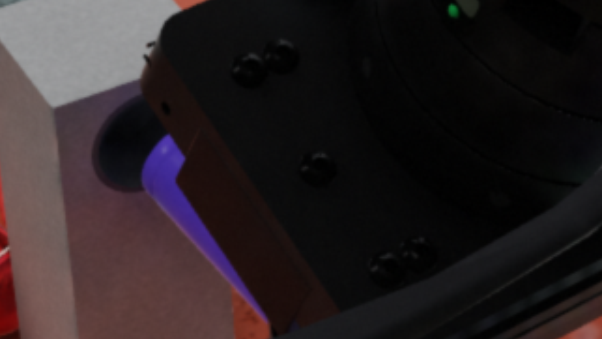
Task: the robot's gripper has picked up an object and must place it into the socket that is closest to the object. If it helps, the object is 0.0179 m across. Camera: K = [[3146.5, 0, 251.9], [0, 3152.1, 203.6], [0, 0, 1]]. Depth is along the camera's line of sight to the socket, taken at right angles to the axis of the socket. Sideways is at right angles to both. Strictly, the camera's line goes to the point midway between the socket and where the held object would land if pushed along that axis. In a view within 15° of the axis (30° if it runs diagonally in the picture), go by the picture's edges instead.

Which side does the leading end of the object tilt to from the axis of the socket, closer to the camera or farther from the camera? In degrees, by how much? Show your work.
If it were straight, the object would be seen about 44° from end-on
It's seen about 58° from end-on
Its rear end leans 58 - 44 = 14° farther from the camera, so its leading end points closer to the camera
Answer: closer, 14 deg

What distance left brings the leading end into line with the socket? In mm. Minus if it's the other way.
+2.9

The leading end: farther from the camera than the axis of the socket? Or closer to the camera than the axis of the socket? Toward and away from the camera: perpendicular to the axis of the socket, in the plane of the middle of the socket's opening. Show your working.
Leading end at [177, 155], socket at [147, 141]
Gap along the axis ≈ 2.7 mm
Pushed straight in, it lands at [171, 147]
Its miss has a component of 19.6 px farther from the camera
Scale that way ≈ 3.82 px/mm
Offset = 19.6 / 3.82 = 5.1 mm
Answer: farther

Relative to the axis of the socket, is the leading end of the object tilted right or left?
left
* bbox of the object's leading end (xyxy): [138, 117, 215, 191]
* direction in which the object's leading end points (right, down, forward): [-0.59, -0.63, 0.51]
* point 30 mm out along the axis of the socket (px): [217, 230]
